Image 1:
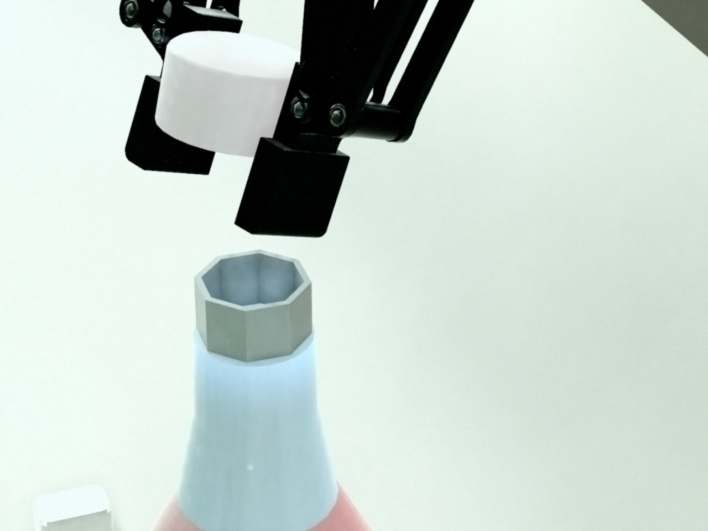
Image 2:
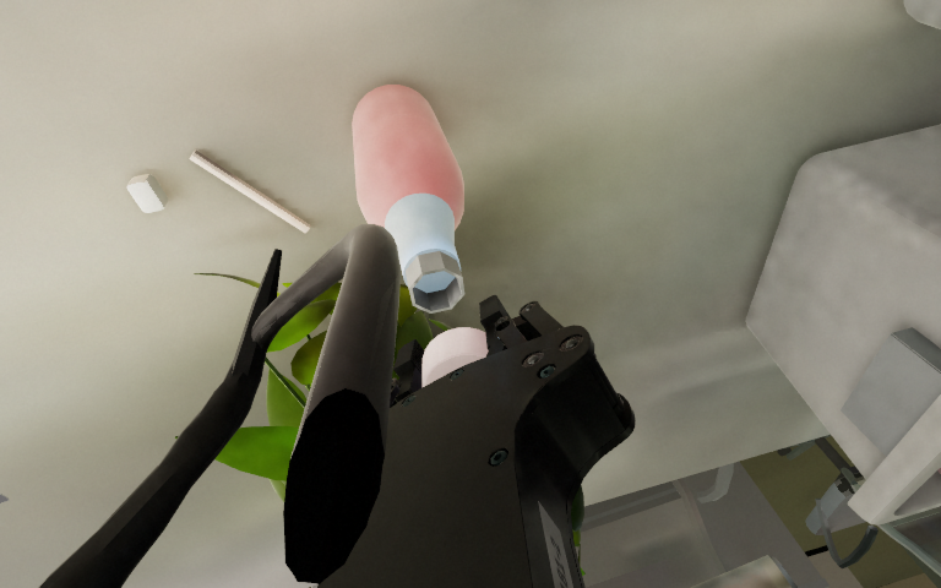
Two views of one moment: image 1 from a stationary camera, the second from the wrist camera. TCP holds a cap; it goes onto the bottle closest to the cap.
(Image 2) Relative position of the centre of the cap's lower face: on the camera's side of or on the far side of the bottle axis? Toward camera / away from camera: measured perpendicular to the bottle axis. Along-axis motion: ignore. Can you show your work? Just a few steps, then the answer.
Image 2: leading end at [462, 361], bottle at [437, 291]
Image 1: leading end at [229, 130], bottle at [252, 279]
Let g be the gap along the axis, d the offset away from image 2's camera, and s the offset to the right in image 2
s ≈ 2.4 mm
In image 2 it looks 27.5 mm out along the axis: 0.64 g + 0.77 d - 0.01 s = 27.5
In image 1 it looks 29.9 mm out along the axis: 0.85 g - 0.16 d - 0.5 s = 29.9
Solving: g = 37.5 mm, d = 4.6 mm
Answer: Far side
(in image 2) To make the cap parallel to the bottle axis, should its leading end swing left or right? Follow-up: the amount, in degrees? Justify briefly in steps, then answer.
Leading end at [462, 361]
10 mm back along its center line: [464, 378]
If it were straight, that would be at [468, 382]
The difference has a component of 2.4 px left
At about 2.84 px/mm, that's 2.4 / 2.84 = 0.8 mm
Its tail end leans asin(0.8 / 10) = 5° that way, so its leading end points right
Answer: Left, 5°
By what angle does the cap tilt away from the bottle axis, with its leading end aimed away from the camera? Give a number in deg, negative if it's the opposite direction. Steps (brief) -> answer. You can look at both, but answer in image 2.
Leading end at [462, 361]
10 mm back along its center line: [464, 378]
If it were straight, that would be at [468, 382]
The difference has a component of 4.2 px towards the camera
At about 1.81 px/mm, that's 4.2 / 1.81 = 2.3 mm
Its tail end leans asin(2.3 / 10) = 13° that way, so its leading end points away from the camera
Answer: 13
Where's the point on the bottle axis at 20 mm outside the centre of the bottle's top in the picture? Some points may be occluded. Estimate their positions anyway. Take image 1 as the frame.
[250, 196]
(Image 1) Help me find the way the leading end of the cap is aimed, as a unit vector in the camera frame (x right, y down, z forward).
[-0.18, 0.91, 0.36]
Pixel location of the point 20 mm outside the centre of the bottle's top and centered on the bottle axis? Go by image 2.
[445, 323]
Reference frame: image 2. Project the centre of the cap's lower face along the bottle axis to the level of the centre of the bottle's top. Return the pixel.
[445, 298]
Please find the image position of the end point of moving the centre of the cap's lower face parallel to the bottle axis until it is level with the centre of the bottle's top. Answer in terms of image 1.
[235, 289]
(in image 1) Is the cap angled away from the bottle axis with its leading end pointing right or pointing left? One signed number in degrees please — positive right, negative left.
-11
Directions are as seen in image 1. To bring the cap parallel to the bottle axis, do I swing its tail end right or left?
Left
